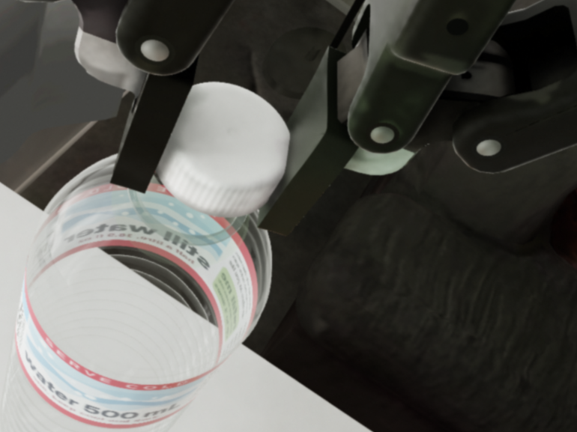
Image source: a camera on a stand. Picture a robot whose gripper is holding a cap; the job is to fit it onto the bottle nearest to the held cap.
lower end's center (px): [217, 162]
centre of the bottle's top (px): [191, 189]
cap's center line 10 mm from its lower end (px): [231, 135]
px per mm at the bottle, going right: 4.5
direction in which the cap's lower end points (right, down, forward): [-0.44, 0.47, 0.77]
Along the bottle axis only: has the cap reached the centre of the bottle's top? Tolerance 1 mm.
no
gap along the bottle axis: 15 mm
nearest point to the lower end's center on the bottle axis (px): [208, 152]
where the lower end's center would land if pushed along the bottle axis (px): [199, 198]
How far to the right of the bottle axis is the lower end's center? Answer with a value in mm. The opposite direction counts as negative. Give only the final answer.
+2
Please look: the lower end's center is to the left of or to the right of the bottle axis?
right
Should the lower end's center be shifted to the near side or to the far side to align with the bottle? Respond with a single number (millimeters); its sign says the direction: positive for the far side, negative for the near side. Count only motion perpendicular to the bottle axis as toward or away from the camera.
+1
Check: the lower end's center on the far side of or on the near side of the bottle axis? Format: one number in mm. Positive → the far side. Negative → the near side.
-1
